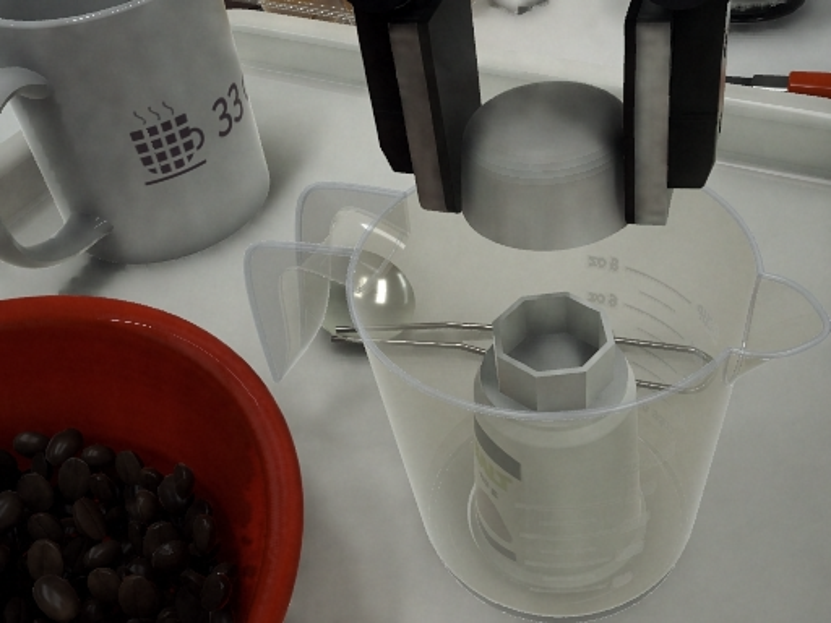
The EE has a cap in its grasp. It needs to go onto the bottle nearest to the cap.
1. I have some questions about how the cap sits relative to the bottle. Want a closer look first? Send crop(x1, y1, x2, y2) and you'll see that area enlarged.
crop(330, 90, 810, 570)
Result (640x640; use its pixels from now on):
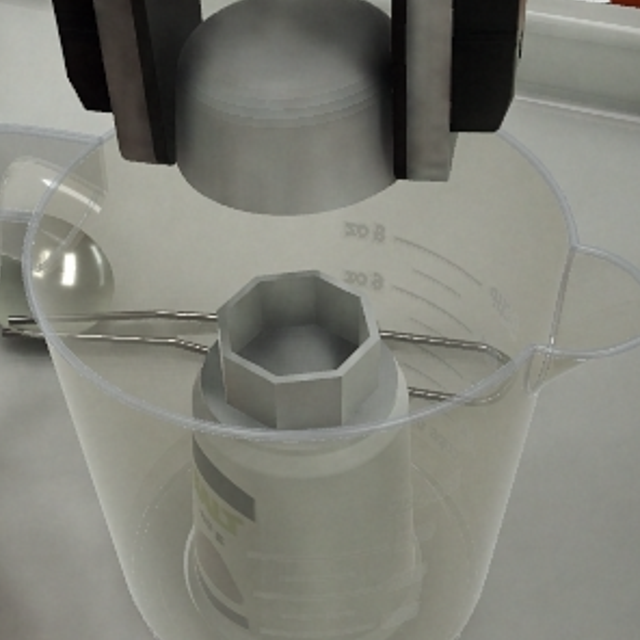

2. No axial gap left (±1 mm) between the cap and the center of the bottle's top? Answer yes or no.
no

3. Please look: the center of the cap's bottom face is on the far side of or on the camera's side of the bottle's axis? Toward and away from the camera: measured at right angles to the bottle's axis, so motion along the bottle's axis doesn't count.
camera's side

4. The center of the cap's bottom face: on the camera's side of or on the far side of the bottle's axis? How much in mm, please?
camera's side, 7.5 mm

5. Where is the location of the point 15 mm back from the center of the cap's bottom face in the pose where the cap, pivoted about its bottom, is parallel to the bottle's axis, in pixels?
(293, 42)

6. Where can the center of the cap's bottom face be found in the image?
(296, 140)

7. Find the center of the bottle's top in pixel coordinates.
(296, 324)

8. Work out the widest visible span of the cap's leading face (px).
246 px

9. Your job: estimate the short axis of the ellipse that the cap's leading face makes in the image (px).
140 px

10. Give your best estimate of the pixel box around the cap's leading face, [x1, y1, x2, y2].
[175, 74, 419, 215]

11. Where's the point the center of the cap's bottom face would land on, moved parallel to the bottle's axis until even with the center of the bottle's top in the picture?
(301, 357)

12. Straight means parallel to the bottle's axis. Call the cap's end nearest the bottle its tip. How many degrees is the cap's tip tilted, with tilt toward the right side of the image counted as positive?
1.9°

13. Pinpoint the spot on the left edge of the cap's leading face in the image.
(175, 148)

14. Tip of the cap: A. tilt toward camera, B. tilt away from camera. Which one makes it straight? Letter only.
B

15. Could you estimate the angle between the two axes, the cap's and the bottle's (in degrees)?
2.5 deg
